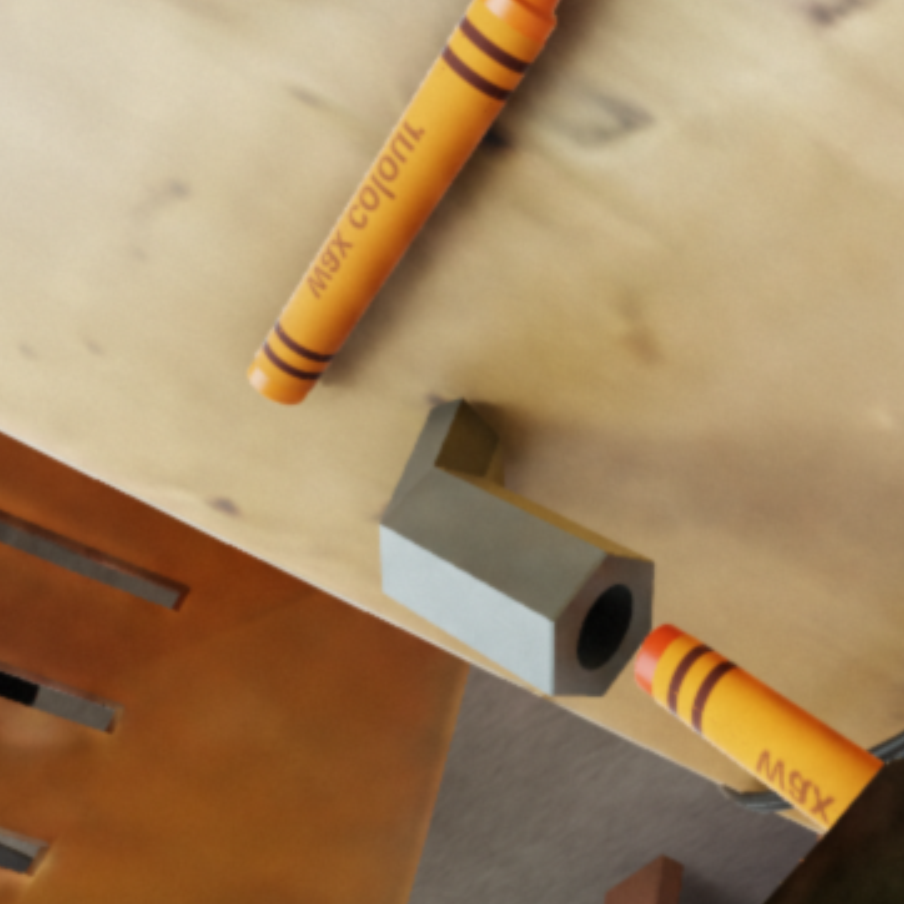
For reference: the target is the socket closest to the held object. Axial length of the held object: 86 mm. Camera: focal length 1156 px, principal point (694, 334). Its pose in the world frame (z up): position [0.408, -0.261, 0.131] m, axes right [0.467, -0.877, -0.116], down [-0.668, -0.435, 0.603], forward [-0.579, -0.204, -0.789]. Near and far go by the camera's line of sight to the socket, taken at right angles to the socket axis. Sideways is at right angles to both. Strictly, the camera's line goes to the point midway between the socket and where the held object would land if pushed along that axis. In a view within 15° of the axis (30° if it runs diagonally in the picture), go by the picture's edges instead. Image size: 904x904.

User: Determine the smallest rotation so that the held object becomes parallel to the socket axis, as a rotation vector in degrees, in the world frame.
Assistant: [10, 2, -7]
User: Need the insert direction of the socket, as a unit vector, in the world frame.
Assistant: [-0.52, 0.68, -0.52]
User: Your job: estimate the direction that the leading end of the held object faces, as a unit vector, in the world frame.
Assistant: [-0.58, 0.50, -0.65]
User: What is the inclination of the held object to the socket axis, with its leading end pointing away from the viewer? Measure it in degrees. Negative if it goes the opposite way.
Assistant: 12
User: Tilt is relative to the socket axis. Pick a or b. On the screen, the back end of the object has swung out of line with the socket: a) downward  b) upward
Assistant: a
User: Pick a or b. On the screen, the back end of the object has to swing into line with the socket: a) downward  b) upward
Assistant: b
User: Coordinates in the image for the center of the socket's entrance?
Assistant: (605, 627)
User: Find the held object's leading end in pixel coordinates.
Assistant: (654, 653)
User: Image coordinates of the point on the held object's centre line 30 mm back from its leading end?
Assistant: (824, 774)
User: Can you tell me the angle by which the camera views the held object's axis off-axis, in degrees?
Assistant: 47°
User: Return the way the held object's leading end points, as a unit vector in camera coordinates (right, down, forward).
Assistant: [-0.63, -0.22, 0.74]
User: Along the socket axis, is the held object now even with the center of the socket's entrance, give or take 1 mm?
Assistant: no
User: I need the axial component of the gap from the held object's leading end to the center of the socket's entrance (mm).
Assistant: 8.7 mm
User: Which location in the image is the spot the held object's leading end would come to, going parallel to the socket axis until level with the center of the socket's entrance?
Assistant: (603, 625)
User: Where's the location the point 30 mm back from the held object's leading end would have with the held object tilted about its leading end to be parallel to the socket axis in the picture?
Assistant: (858, 766)
